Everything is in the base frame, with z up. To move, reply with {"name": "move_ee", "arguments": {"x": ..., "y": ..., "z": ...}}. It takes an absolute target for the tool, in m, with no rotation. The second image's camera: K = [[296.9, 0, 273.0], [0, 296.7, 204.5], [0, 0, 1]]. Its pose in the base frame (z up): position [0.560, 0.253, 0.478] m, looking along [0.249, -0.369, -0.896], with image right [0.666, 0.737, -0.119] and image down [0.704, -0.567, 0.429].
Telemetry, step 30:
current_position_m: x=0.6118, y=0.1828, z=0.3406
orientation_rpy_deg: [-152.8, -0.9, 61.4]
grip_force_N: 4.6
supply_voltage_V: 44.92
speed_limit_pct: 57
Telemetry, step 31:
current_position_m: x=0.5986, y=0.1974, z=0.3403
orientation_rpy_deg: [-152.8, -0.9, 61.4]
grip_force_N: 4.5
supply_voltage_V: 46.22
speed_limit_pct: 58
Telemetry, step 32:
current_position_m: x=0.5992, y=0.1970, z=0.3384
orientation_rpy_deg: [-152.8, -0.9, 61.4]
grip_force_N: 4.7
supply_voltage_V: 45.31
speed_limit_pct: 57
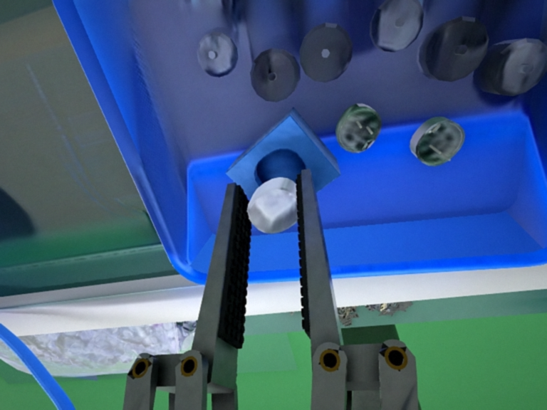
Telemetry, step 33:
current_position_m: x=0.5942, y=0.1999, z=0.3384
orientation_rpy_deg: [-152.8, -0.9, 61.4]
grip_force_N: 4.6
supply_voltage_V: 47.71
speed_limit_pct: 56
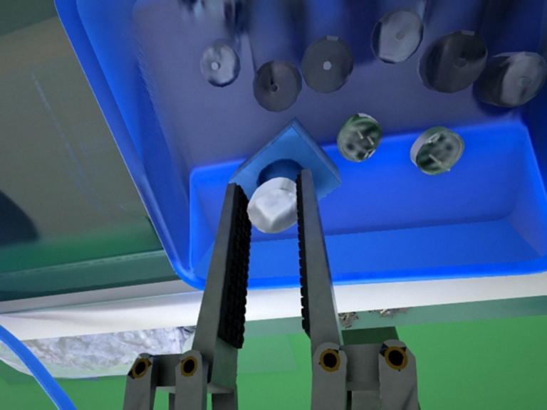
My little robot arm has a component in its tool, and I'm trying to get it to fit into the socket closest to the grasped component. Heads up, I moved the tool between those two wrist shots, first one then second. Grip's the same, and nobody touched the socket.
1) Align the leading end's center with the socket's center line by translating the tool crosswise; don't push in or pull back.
{"name": "move_ee", "arguments": {"x": 0.5914, "y": 0.2036, "z": 0.3384}}
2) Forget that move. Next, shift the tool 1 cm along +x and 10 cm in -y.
{"name": "move_ee", "arguments": {"x": 0.6042, "y": 0.0999, "z": 0.3384}}
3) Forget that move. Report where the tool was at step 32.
x=0.5992, y=0.1970, z=0.3384
